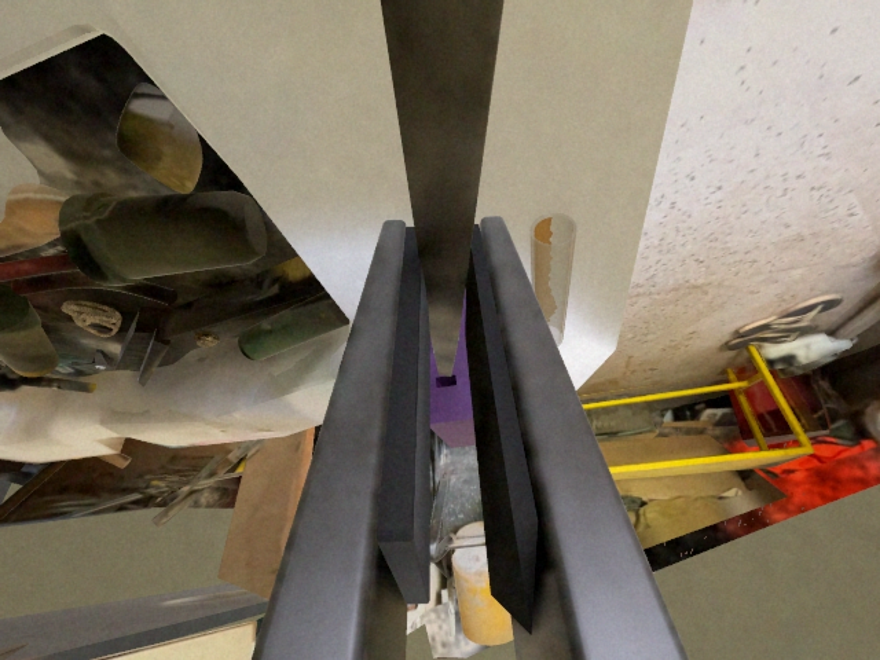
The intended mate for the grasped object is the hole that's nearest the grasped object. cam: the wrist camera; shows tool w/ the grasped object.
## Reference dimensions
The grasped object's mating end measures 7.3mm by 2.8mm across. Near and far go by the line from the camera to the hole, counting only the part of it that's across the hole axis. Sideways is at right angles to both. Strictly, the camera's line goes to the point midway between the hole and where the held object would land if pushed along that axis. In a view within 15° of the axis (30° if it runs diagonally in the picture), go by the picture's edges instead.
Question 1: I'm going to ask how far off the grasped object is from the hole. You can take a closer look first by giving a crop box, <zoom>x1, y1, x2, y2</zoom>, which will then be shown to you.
<zoom>370, 280, 510, 420</zoom>
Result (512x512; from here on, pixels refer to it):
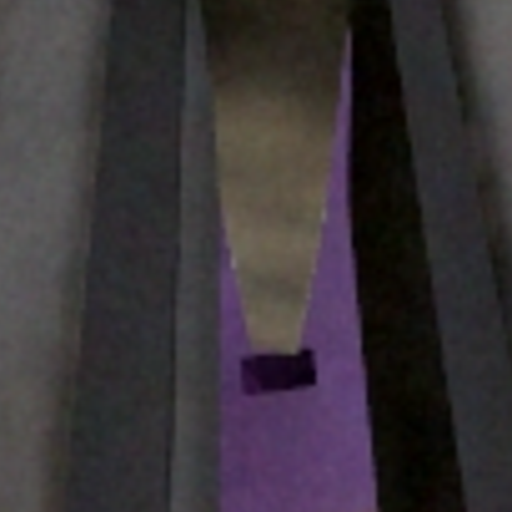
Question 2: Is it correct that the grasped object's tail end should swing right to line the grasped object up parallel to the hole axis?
no
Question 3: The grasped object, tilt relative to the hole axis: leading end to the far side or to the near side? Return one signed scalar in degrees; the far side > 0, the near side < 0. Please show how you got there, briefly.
Leading end at x=274, y=341
50 mm back along its center line: x=275, y=246
If it were straight, that would be at x=155, y=137
The difference has a component of 141.0 px to the near side
At about 9.31 px/mm, that's 141.0 / 9.31 = 15.1 mm
Its tail end leans asin(15.1 / 50) = 18° that way, so its leading end points to the far side
Final answer: 18
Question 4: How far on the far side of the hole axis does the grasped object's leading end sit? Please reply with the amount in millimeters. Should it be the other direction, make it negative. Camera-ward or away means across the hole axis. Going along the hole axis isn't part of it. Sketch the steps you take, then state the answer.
Leading end at x=274, y=341, hole at x=278, y=371
Gap along the axis ≈ 10.8 mm
Pushed straight in, it lands at x=293, y=371
Its miss has a component of 8.2 px to the near side
Scale that way ≈ 6.99 px/mm
Offset = 8.2 / 6.99 = 1.2 mm
Final answer: -1.2
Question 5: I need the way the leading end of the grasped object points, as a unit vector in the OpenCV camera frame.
[0.01, 0.28, 0.96]
